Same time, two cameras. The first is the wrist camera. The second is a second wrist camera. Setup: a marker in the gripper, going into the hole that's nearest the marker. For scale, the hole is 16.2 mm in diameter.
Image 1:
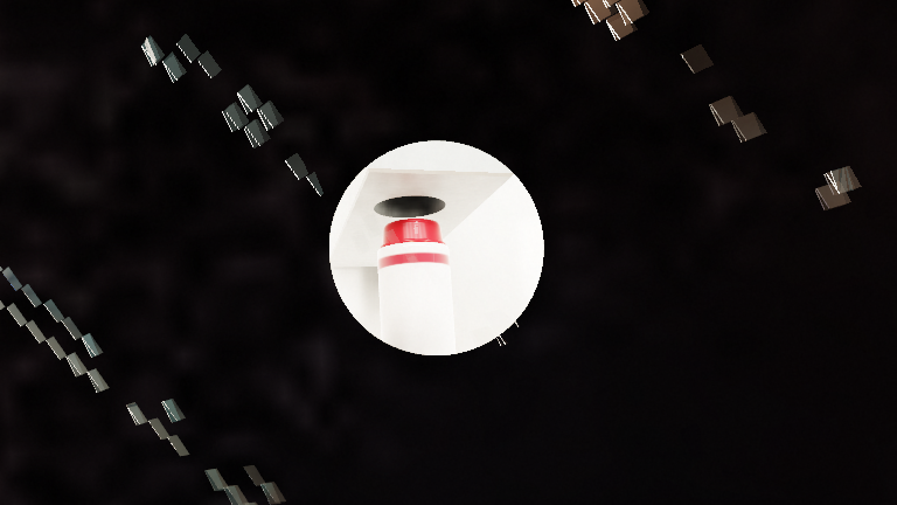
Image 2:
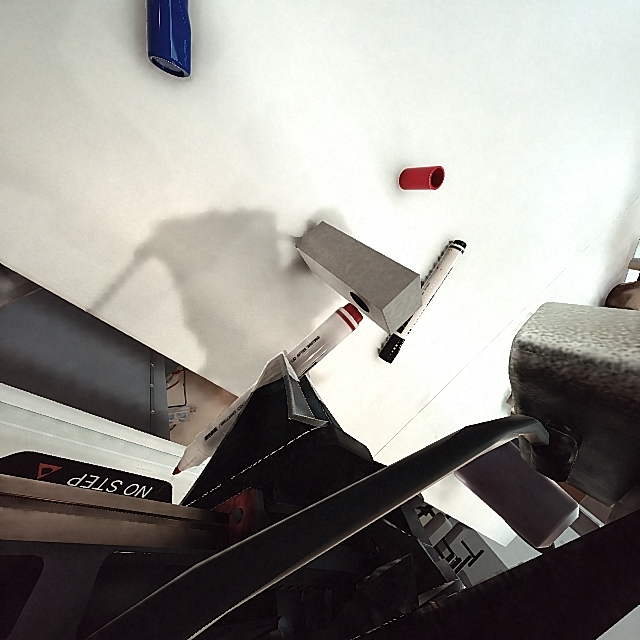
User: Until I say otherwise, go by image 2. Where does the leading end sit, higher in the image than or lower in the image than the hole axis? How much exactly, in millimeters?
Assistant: Lower, 2.4 mm

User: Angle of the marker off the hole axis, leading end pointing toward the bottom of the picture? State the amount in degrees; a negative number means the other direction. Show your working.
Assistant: Leading end at x=356, y=310
50 mm back along its center line: x=290, y=369
If it were straight, that would be at x=292, y=370
The difference has a component of 1.8 px toward the top of the picture
At about 1.78 px/mm, that's 1.8 / 1.78 = 1.0 mm
Its tail end leans asin(1.0 / 50) = 1° that way, so its leading end points toward the bottom of the picture
Answer: 1

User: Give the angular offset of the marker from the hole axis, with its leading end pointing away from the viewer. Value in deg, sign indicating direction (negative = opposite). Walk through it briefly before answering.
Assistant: If it were straight, the marker would be seen about 79° from end-on
It's seen about 80° from end-on
Its tail end leans 80 - 79 = 1° away from the viewer, so its leading end points toward the viewer
Answer: -1

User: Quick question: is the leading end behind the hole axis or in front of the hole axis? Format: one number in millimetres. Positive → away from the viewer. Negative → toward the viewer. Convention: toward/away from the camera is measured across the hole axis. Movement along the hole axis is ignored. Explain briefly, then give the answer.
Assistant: Image 2: leading end at x=356, y=310, hole at x=359, y=302
Image 1: leading end at x=411, y=224, hole at x=409, y=207
Let g be the gap along the axis, d the offset away from image 2's camera, and s the offset downward in image 2
s ≈ 2.4 mm
In image 2 it looks 4.4 mm out along the axis: 0.98 g + 0.22 d = 4.4
In image 1 it looks 0.2 mm across the axis (right is positive): 0.67 d + 0.74 s = 0.2
Solving: g = 5.0 mm, d = -2.4 mm
Answer: -2.4
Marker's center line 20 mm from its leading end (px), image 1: x=417, y=316
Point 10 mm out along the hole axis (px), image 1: x=412, y=250
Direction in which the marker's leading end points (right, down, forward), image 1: [-0.07, -0.98, 0.20]
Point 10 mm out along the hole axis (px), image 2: x=346, y=313
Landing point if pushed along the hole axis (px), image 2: x=363, y=304
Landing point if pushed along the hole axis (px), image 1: x=410, y=202

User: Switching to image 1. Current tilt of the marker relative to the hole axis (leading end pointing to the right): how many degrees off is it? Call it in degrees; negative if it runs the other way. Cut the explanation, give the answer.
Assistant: 0
